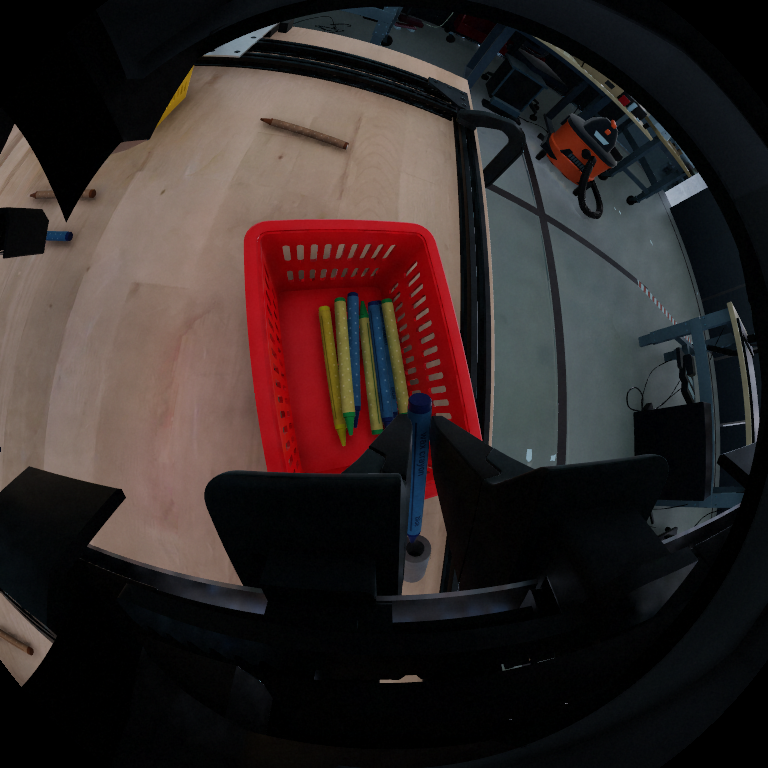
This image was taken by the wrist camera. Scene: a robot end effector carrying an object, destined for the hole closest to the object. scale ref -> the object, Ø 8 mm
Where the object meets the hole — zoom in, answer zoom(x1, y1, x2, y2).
zoom(340, 510, 440, 610)
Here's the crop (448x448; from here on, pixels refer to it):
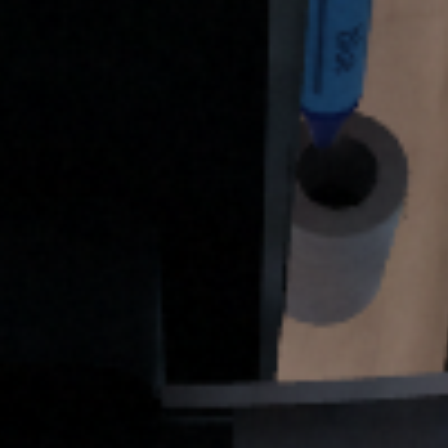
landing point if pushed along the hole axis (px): (322, 148)
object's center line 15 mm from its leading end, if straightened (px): (329, 90)
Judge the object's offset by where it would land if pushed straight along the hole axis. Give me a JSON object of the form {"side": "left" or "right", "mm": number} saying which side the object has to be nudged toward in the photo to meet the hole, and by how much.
{"side": "right", "mm": 2.2}
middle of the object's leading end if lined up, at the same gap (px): (338, 166)
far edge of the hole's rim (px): (342, 135)
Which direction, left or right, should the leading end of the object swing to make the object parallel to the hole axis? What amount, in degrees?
1° left
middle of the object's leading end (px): (323, 143)
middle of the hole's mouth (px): (337, 171)
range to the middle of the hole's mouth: 17.6 cm
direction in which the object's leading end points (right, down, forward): [0.03, 0.83, 0.55]
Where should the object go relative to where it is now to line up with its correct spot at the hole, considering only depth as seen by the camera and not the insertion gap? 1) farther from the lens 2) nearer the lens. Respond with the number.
2
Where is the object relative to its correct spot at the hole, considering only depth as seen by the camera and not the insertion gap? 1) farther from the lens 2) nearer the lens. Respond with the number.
1
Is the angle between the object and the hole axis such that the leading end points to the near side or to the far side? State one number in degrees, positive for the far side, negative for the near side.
-6
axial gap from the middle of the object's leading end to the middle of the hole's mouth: 1.8 mm
